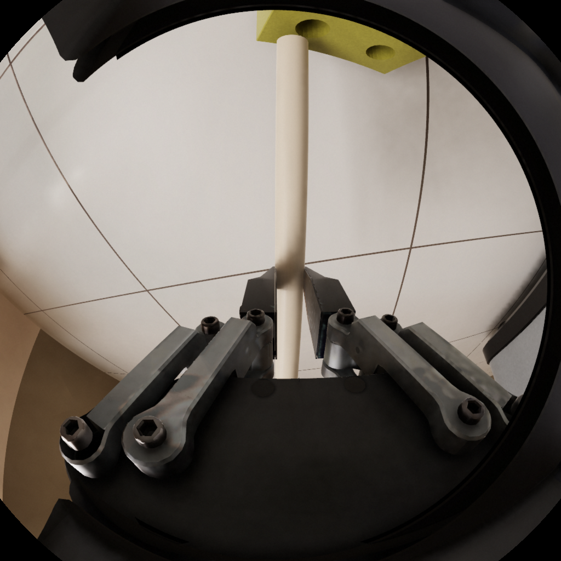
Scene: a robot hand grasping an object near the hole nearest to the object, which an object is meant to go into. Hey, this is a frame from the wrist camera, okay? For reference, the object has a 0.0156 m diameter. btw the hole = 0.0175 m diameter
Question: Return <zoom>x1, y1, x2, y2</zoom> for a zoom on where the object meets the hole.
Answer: <zoom>200, 0, 360, 160</zoom>
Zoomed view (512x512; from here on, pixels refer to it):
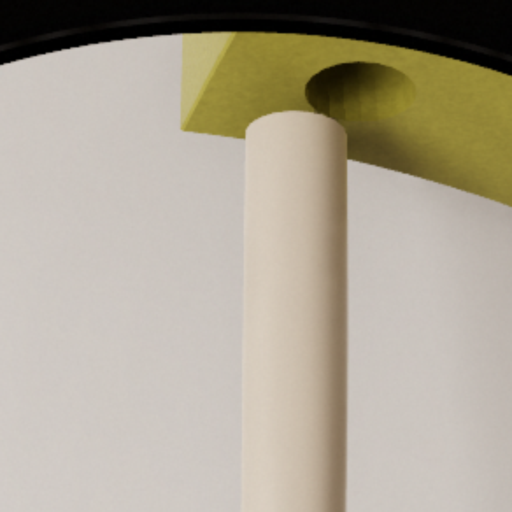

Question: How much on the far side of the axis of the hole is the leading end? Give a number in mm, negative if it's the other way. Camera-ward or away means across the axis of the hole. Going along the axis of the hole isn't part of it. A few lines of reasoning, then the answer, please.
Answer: Leading end at [295, 135], hole at [360, 92]
Gap along the axis ≈ 8.6 mm
Pushed straight in, it lands at [294, 98]
Its miss has a component of 4.6 px away from the camera
Scale that way ≈ 3.35 px/mm
Offset = 4.6 / 3.35 = 1.4 mm
Answer: 1.4

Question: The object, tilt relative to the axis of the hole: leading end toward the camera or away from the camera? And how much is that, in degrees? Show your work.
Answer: If it were straight, the object would be seen about 54° from end-on
It's seen about 58° from end-on
Its rear end leans 58 - 54 = 4° away from the camera, so its leading end points toward the camera
Answer: 4° toward

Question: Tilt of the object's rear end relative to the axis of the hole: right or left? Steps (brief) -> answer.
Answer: Leading end at [295, 135]
50 mm back along its center line: [294, 406]
If it were straight, that would be at [303, 401]
The difference has a component of 9.9 px left
At about 6.82 px/mm, that's 9.9 / 6.82 = 1.5 mm
Its rear end leans asin(1.5 / 50) = 2° that way, so its leading end points right
Answer: Left

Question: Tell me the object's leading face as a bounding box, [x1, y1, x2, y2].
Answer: [245, 111, 346, 157]

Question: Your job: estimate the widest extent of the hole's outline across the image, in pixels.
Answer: 112

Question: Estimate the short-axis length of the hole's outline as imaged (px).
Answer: 59

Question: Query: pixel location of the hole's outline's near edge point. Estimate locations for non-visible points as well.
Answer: [360, 61]

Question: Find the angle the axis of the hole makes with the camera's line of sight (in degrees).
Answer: 51

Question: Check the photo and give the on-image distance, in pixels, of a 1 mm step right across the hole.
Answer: 6.4

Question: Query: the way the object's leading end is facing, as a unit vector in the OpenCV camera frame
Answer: [0.01, -0.92, -0.40]
